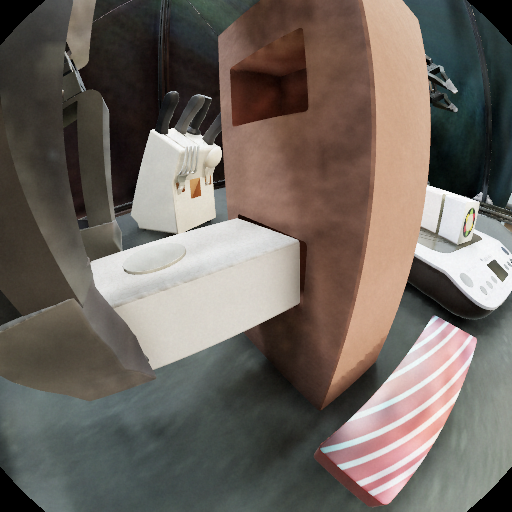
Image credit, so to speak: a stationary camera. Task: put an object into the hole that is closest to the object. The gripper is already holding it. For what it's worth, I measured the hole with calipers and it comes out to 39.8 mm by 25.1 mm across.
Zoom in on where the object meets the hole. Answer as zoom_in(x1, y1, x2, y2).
zoom_in(60, 130, 370, 440)
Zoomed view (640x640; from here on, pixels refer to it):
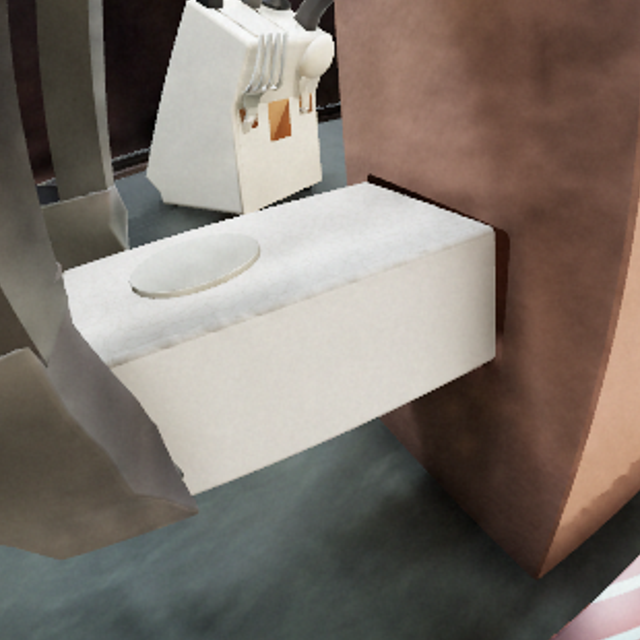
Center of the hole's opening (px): x=426, y=264
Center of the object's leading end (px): x=426, y=259
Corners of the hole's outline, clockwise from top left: x=367, y=172, x=510, y=233, x=499, y=378, x=375, y=283
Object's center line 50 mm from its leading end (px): x=129, y=364
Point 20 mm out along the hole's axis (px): x=322, y=299
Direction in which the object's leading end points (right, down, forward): [0.84, -0.29, 0.45]
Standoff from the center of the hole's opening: 1.3 mm
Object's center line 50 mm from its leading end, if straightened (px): x=125, y=357
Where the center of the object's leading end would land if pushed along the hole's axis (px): x=432, y=257

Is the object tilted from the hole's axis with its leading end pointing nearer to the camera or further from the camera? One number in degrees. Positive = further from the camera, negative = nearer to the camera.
-1

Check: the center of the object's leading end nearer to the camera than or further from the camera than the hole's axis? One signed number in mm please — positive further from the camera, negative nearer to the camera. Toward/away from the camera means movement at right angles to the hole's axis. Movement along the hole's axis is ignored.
-2.6

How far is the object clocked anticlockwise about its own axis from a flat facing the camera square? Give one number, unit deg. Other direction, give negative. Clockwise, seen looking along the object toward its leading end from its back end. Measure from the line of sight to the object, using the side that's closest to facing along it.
-28

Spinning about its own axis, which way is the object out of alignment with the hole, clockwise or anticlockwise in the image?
It's out anticlockwise.

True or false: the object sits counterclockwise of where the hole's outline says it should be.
True.

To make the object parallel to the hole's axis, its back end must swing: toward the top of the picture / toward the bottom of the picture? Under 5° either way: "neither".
neither

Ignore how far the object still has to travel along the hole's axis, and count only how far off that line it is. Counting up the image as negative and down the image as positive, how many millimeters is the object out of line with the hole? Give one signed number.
-0.9 mm

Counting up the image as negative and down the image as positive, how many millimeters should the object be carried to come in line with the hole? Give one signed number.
+0.9 mm
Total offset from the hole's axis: 2.7 mm
